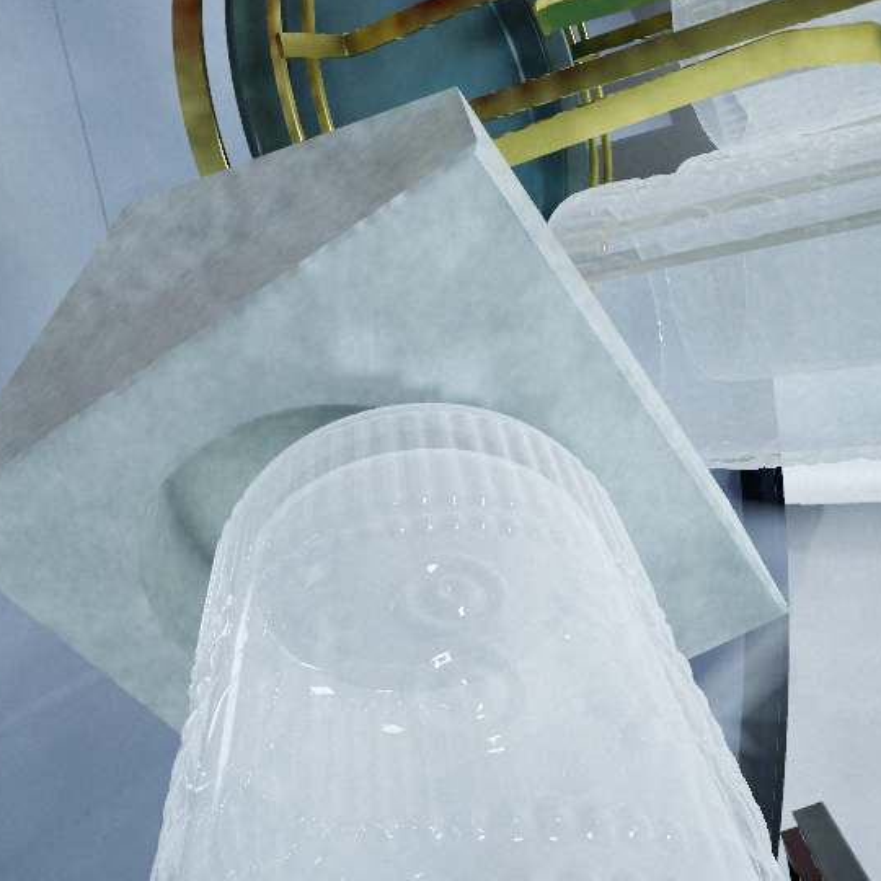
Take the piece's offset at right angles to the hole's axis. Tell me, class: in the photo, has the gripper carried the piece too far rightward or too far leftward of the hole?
It has carried it too far rightward.

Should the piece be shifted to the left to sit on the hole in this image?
Yes

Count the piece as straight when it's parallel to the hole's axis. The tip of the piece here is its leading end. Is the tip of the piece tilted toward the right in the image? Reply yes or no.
no

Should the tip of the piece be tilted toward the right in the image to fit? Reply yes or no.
yes

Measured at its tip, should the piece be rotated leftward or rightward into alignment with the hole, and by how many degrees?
Rightward, 2°

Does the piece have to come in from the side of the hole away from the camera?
No

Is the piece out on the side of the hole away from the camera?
No

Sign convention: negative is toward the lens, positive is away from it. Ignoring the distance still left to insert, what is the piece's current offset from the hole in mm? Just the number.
-5.5

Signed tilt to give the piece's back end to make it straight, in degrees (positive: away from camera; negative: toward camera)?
-2°
